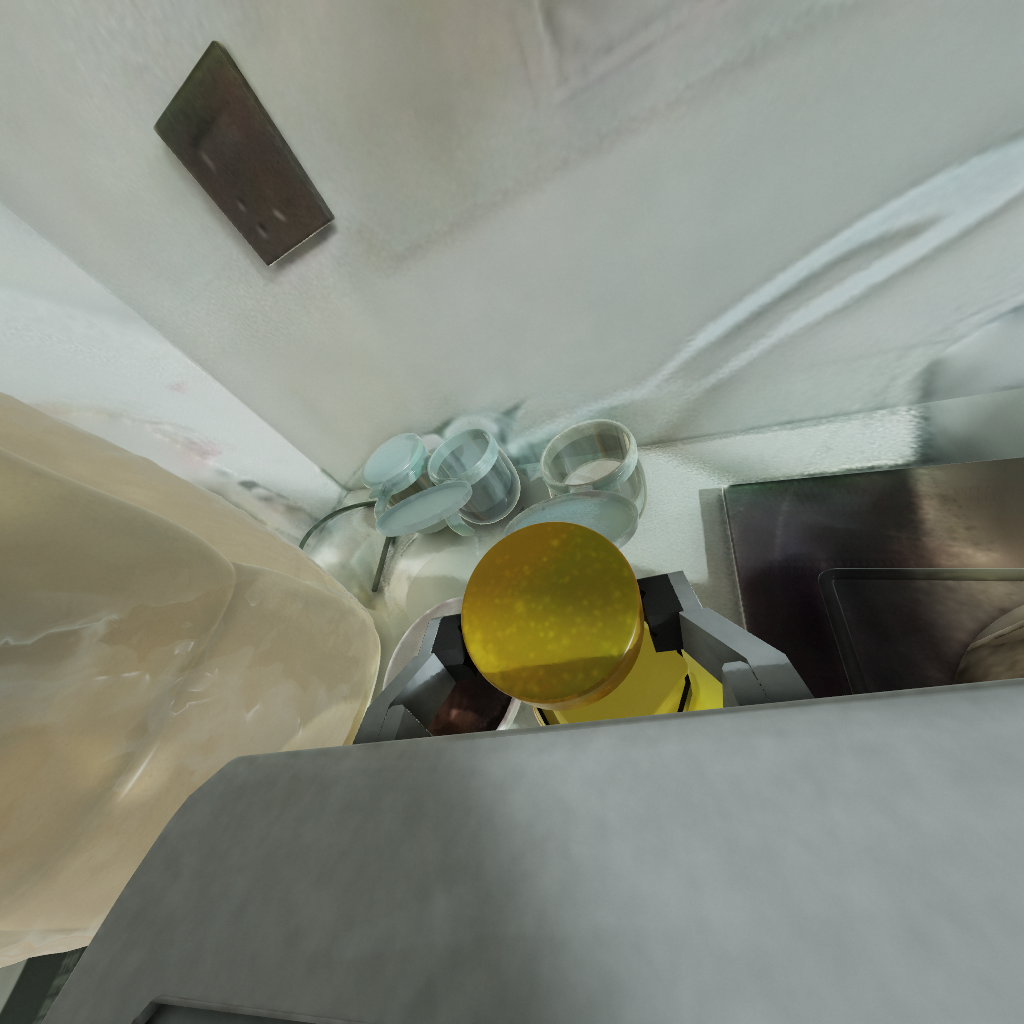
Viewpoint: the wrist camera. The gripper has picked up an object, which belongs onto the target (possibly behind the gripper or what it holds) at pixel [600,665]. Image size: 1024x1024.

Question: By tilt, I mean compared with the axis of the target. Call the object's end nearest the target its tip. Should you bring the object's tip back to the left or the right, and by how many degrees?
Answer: The right, 4°
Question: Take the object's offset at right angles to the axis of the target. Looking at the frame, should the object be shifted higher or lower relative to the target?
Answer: Lower
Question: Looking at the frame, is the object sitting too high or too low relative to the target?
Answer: Too high
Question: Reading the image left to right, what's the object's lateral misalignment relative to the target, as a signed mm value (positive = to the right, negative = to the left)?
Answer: -12.0 mm
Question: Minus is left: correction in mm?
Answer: 12.0 mm
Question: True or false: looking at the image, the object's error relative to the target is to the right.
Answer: False
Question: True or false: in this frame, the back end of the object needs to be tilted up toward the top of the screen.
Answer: True
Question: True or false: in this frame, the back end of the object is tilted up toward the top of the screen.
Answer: False
